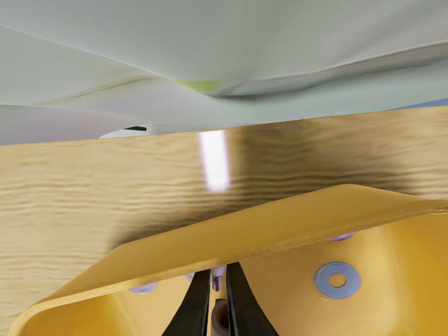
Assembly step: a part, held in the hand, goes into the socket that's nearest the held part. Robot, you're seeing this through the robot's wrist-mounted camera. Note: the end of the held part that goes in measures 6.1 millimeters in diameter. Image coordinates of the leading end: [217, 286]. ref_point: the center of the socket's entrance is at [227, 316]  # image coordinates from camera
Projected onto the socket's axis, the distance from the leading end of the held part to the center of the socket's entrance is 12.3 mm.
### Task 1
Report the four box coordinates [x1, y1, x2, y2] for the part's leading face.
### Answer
[212, 281, 222, 292]

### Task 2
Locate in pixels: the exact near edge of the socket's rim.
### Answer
[226, 328]

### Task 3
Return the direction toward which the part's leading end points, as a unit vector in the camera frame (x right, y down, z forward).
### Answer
[-0.03, 0.93, 0.38]

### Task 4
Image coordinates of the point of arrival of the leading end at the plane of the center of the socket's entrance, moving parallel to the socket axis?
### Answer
[216, 299]

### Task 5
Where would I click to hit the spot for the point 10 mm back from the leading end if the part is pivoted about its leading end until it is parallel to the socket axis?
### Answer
[217, 275]

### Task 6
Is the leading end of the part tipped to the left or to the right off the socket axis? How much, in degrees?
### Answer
Right, 1 degree

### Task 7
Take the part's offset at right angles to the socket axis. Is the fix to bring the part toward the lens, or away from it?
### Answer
Toward the lens, 8.5 mm.

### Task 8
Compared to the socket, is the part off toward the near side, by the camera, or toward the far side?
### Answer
Toward the far side, 8.5 mm.

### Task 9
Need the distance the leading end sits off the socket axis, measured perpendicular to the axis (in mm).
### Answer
11.4 mm
